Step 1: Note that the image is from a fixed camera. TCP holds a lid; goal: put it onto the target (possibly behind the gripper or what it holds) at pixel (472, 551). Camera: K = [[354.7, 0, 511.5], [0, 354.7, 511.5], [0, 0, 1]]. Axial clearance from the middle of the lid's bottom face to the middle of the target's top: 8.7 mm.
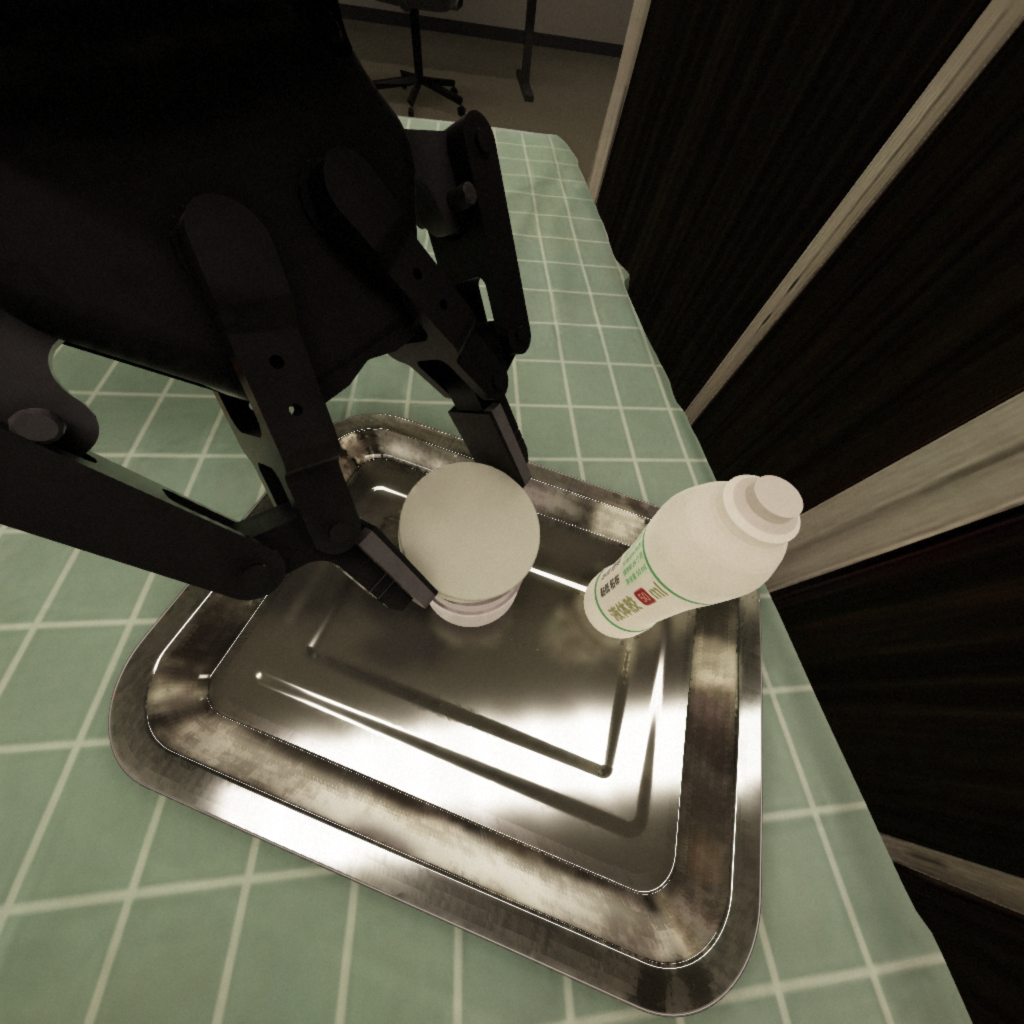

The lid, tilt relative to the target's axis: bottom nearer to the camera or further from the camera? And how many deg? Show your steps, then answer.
Bottom at (468, 534)
10 mm back along its center line: (473, 528)
If it were straight, that would be at (467, 523)
The difference has a component of 4.4 px nearer to the camera
At about 2.43 px/mm, that's 4.4 / 2.43 = 1.8 mm
Its back end leans asin(1.8 / 10) = 10° that way, so its bottom points further from the camera
Answer: 10° further

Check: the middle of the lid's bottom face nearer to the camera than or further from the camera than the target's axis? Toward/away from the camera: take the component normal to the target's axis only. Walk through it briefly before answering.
Bottom at (468, 534), target at (472, 551)
Gap along the axis ≈ 8.7 mm
Pushed straight on, it lands at (468, 543)
Its miss has a component of 8.1 px further from the camera
Scale that way ≈ 2.23 px/mm
Offset = 8.1 / 2.23 = 3.6 mm
Answer: further

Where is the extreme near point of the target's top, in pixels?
(472, 606)

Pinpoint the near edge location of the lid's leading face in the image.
(465, 603)

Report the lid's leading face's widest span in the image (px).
133

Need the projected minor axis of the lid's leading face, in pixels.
128

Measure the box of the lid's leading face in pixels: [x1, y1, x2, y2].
[398, 472, 530, 602]

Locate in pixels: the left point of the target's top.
(415, 552)

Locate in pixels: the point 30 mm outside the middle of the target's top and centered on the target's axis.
(472, 518)

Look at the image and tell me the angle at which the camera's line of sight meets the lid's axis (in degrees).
18

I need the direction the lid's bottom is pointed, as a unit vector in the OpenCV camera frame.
[-0.31, 0.29, 0.90]
